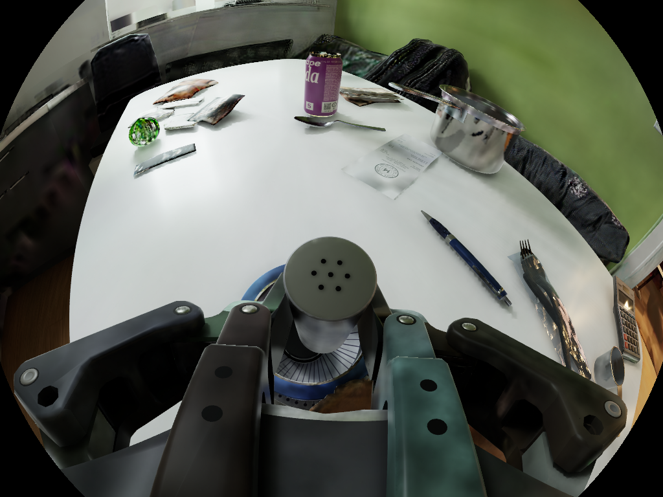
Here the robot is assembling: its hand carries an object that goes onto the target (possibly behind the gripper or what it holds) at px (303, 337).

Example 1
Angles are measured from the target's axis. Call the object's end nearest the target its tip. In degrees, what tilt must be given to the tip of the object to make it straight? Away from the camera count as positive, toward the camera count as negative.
-5°
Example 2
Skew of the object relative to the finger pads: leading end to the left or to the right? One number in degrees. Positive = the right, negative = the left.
-1
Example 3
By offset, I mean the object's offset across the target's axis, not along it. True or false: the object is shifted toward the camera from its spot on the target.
False
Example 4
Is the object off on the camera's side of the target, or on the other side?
the other side
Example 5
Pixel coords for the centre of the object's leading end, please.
(322, 328)
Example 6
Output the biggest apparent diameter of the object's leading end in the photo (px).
50
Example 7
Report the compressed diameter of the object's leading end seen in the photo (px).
48
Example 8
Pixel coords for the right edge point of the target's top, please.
(325, 338)
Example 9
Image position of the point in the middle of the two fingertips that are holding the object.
(327, 295)
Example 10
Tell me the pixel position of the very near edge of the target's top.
(301, 358)
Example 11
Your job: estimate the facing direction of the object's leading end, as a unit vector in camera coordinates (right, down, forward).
[-0.07, 0.53, 0.84]
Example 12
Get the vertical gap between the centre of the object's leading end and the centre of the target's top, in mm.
12.6
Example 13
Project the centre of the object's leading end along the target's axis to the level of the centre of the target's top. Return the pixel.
(321, 334)
